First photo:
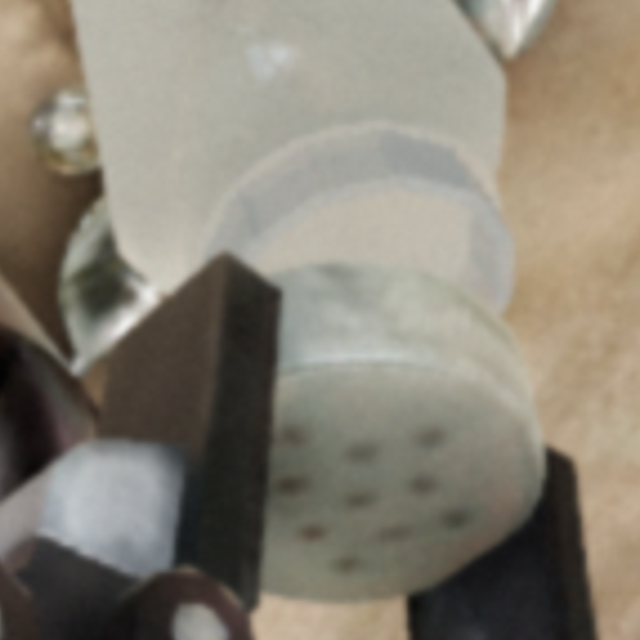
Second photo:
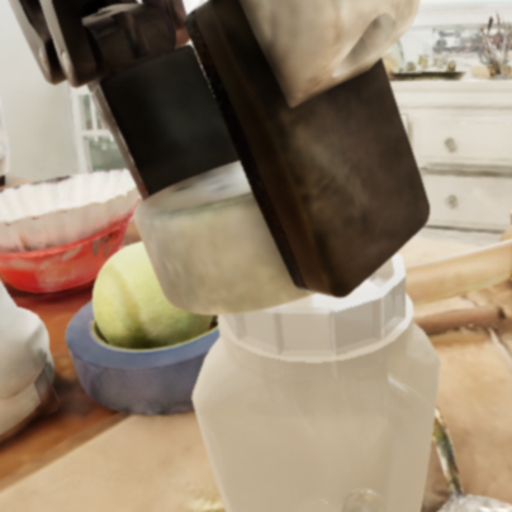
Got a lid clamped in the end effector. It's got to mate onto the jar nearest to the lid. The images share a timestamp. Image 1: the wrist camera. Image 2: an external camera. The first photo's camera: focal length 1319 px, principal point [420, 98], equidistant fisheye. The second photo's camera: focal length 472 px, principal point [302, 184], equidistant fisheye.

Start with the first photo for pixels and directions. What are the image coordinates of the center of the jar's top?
[370, 303]

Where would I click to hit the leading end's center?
[344, 391]

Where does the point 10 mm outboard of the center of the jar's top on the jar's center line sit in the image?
[397, 363]

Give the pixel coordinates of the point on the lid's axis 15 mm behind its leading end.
[353, 493]

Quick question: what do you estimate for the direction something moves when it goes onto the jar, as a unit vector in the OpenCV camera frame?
[-0.31, -0.53, 0.79]

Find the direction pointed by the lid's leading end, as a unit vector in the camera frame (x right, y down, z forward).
[-0.10, -0.55, 0.83]

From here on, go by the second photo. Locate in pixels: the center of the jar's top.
[311, 267]

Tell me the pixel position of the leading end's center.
[277, 257]

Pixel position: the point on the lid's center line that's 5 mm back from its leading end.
[269, 231]

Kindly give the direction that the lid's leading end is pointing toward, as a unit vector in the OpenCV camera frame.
[0.28, 0.94, 0.20]

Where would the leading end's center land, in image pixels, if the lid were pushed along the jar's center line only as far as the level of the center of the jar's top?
[280, 286]

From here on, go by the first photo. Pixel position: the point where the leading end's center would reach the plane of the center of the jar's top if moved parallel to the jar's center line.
[332, 358]

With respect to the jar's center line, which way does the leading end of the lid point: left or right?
Right

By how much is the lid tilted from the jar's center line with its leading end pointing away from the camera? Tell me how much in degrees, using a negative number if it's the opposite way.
4

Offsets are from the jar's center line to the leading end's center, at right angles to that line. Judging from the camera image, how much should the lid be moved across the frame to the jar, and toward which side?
6.5 mm toward the right

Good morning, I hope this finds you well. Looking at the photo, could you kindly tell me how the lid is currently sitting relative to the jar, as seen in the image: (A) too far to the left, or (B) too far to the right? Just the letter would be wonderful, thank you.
A

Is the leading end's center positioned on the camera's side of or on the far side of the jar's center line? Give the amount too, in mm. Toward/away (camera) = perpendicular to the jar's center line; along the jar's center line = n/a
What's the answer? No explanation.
Far side, 6.2 mm

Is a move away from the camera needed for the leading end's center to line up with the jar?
No
